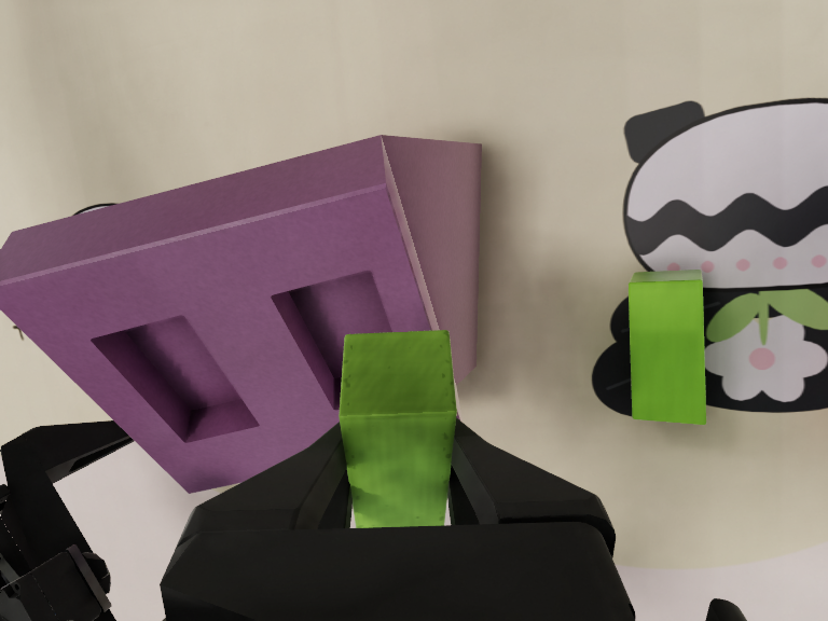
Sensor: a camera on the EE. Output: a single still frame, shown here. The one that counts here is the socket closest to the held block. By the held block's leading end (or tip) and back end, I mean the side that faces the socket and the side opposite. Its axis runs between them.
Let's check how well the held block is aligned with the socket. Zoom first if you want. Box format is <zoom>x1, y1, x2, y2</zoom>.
<zoom>150, 60, 620, 530</zoom>
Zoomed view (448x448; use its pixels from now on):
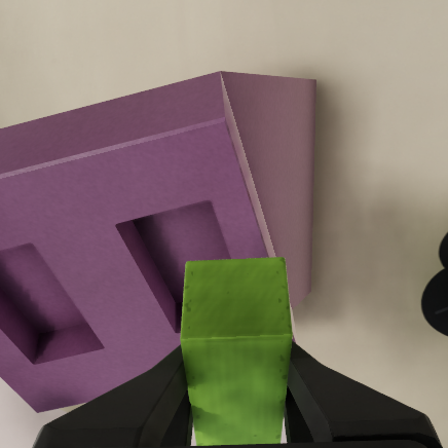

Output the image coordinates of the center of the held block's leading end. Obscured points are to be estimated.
[237, 321]

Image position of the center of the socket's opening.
[191, 274]

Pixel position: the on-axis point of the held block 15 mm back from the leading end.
[238, 362]

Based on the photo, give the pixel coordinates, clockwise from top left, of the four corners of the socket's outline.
[113, 222], [209, 199], [254, 316], [175, 333]

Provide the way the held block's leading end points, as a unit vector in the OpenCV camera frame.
[-0.03, -0.70, 0.71]

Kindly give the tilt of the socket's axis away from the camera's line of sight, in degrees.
48

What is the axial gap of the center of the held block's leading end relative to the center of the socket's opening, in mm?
35.2

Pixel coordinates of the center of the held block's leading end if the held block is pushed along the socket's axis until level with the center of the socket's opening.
[230, 244]

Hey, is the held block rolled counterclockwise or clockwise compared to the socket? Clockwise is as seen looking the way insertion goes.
clockwise

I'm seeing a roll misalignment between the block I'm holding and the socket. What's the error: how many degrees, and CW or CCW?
13° CW

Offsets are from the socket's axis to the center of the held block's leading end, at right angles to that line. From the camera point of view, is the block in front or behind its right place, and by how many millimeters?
In front, 14.6 mm

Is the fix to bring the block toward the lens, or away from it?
Away from the lens, 14.6 mm.
